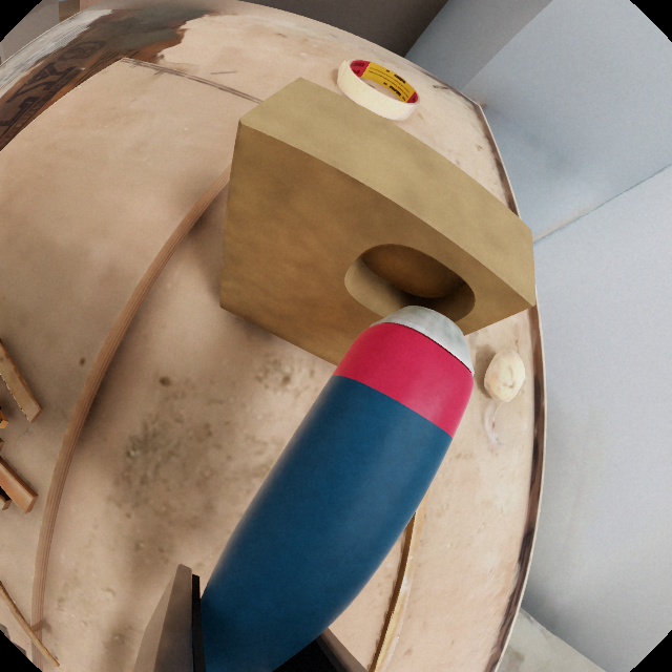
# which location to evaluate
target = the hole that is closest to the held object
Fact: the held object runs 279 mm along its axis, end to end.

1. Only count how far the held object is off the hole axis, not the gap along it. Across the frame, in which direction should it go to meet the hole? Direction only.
left
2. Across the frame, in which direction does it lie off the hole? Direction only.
right
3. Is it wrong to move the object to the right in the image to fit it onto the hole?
Yes
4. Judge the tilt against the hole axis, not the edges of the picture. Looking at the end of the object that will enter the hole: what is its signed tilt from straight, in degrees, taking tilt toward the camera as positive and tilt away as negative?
6.3°
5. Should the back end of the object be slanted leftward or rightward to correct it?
It should be slanted rightward.
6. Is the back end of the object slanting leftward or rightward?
It slants leftward.
